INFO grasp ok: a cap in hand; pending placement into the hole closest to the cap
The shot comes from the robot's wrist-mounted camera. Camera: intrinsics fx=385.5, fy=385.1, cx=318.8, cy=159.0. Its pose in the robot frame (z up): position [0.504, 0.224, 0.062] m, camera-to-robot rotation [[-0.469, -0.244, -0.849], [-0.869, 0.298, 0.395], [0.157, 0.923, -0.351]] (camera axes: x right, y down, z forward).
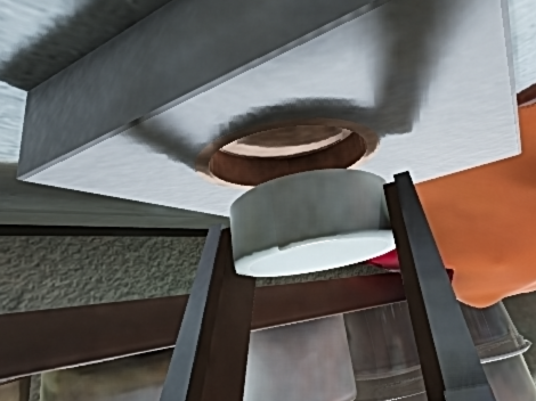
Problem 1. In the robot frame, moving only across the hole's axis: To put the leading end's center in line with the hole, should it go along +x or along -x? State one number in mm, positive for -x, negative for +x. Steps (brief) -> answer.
Move right ≈ -3.7 mm, along [-0.48, -0.88, 0.00]
Move to the far side ≈ 0.1 mm, along [-0.88, 0.48, 0.00]
x: -3.7 × -0.48 + 0.1 × -0.88 = 1.7 mm
Answer: -1.7
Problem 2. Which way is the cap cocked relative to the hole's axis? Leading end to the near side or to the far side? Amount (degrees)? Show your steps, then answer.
If it were straight, the cap would be seen about 75° from end-on
It's seen about 72° from end-on
Its back end leans 75 - 72 = 3° to the near side, so its leading end points to the far side
Answer: Far side, 3 degrees
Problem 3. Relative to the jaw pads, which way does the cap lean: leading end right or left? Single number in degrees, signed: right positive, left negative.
1
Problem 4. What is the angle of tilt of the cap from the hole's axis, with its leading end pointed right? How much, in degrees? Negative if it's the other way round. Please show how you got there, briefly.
Leading end at (309,199)
10 mm back along its center line: (315,236)
If it were straight, that would be at (315,236)
The difference has a component of 0.5 px right
At about 3.93 px/mm, that's 0.5 / 3.93 = 0.1 mm
Its back end leans asin(0.1 / 10) = 1° that way, so its leading end points left
Answer: -1
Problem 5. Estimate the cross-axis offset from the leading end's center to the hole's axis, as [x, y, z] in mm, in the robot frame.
[1.7, 3.3, 0.0]
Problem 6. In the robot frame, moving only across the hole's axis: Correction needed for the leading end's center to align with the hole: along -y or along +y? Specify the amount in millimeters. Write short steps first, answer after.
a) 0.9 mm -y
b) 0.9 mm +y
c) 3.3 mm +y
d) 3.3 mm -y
Move right ≈ -3.7 mm, along [-0.48, -0.88, 0.00]
Move to the far side ≈ 0.1 mm, along [-0.88, 0.48, 0.00]
y: -3.7 × -0.88 + 0.1 × 0.48 = 3.3 mm
Answer: c
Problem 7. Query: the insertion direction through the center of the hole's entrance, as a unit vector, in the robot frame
[0.00, 0.00, -1.00]
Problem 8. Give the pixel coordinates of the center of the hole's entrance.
(289,161)
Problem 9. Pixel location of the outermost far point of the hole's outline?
(294,184)
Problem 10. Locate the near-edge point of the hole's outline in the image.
(283,127)
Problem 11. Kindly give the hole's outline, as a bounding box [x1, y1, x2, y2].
[209, 125, 366, 186]
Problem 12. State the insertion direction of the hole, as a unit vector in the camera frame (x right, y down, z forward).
[-0.16, -0.92, 0.35]
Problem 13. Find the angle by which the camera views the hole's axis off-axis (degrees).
69 degrees
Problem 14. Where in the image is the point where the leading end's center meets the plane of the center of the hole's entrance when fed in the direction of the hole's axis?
(303,159)
